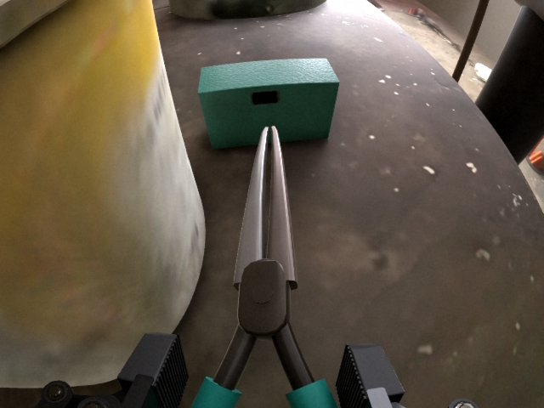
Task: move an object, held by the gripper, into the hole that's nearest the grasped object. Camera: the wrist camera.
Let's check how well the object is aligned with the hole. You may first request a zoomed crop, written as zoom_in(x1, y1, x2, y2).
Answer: zoom_in(180, 60, 350, 230)
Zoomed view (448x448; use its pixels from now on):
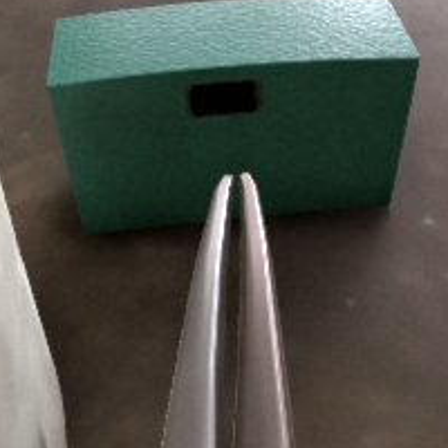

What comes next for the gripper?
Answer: Tilt the object's tail end 6.2° right and 10.4° farther from the camera, pivoting on its leading end. Turn it 8.5° clockwise, as seen from its tail end. Move the object 2.8 mm farther from the camera. Then push it straight in.
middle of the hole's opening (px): (224, 98)
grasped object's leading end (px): (236, 179)
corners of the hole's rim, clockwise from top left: (188, 86), (258, 80), (258, 111), (190, 117)
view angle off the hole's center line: 37.1°
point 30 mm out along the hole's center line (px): (241, 190)
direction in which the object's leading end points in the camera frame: [0.01, -0.77, 0.64]

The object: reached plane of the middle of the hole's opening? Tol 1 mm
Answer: no
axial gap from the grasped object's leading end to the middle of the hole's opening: 29.5 mm
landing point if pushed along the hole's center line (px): (220, 89)
